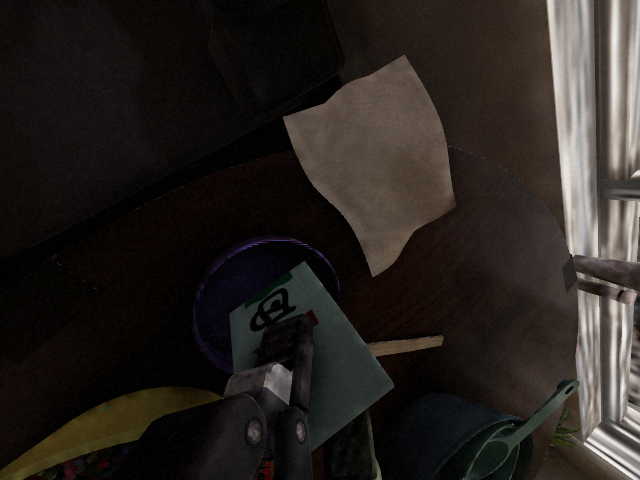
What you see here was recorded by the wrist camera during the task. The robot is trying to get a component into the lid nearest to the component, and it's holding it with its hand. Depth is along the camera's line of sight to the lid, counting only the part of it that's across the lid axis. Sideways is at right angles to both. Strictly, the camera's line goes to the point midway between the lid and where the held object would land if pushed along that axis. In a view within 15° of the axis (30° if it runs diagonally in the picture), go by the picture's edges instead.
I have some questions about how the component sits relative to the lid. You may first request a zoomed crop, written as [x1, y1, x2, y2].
[40, 90, 400, 450]
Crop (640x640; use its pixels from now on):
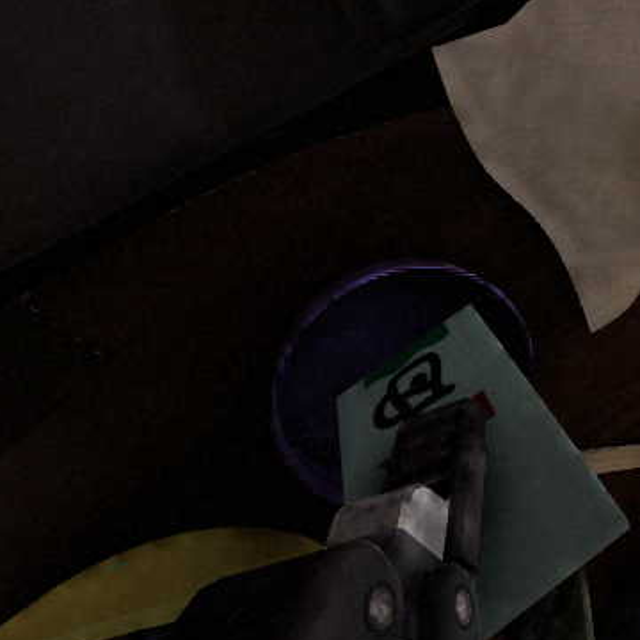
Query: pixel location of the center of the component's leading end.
(445, 397)
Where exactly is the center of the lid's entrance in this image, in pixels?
(417, 393)
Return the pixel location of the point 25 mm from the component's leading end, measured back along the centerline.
(466, 446)
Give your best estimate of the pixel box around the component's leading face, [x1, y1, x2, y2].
[335, 300, 538, 484]
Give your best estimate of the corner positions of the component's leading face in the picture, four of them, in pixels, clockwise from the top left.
(335, 396), (470, 300), (538, 399), (423, 484)
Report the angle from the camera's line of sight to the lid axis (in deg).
31.5
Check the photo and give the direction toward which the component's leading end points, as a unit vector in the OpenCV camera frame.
[-0.34, -0.33, 0.88]
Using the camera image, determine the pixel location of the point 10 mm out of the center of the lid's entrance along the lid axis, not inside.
(425, 407)
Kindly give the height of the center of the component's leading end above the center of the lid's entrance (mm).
10.3
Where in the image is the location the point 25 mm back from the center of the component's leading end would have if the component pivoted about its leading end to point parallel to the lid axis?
(472, 437)
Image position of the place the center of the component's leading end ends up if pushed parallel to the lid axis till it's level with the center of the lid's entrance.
(436, 384)
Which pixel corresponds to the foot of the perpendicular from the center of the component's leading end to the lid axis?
(425, 407)
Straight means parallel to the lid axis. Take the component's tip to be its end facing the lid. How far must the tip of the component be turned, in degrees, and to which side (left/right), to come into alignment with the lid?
6.5 degrees, left
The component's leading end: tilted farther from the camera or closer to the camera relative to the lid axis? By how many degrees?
3.5 deg closer
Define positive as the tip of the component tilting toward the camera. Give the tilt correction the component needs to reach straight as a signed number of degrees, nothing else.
-3.5
